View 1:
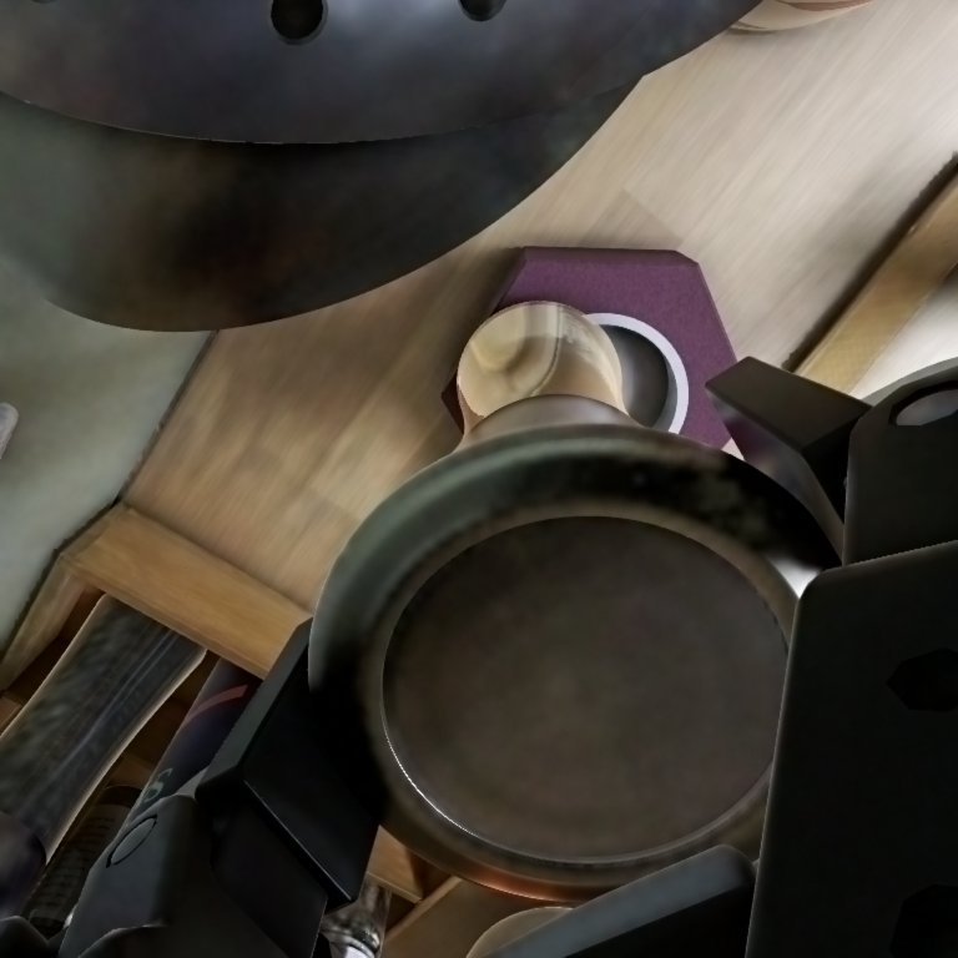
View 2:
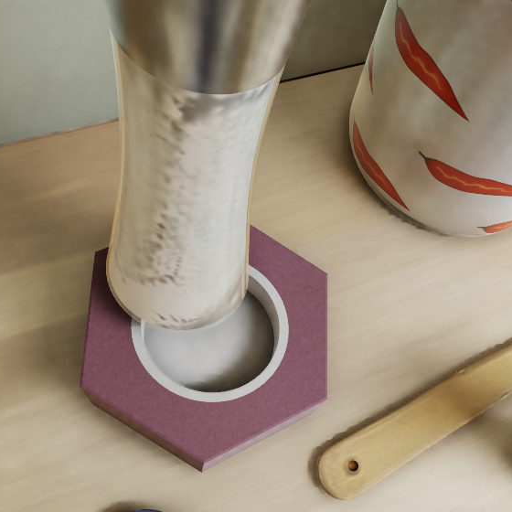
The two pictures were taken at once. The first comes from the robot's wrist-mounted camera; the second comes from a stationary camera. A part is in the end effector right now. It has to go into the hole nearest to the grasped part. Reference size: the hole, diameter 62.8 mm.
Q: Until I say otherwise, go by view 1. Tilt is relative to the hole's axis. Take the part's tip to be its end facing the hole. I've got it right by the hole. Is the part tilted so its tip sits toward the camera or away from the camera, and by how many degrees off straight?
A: Tip away from the camera, 6°
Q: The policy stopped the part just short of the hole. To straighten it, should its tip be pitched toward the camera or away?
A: Its tip should be pitched toward the camera.
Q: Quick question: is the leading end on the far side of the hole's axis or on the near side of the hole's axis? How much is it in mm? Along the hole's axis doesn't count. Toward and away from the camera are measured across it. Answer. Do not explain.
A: 16.4 mm to the near side
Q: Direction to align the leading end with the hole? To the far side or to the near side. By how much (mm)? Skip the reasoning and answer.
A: 16.4 mm to the far side
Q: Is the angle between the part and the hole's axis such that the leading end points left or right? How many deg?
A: 1° left
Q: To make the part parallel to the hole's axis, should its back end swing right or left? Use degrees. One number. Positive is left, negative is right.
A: 1
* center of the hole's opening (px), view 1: x=597, y=403
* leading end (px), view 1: x=538, y=384
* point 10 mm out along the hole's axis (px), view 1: x=600, y=411
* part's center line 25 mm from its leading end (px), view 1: x=540, y=398
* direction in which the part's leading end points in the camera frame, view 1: [0.06, -0.33, 0.94]
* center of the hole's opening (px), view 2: x=211, y=325
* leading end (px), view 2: x=179, y=271
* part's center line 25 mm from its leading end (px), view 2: x=182, y=240
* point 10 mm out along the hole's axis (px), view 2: x=212, y=318
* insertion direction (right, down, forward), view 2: [-0.20, 0.26, 0.94]
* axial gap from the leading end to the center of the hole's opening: 10.3 mm
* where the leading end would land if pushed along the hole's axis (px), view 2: x=179, y=280
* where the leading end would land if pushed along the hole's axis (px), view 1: x=537, y=376
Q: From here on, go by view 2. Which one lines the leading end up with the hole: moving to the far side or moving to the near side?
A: near side
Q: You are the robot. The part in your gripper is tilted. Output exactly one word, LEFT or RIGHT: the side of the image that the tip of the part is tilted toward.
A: LEFT
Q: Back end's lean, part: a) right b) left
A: a
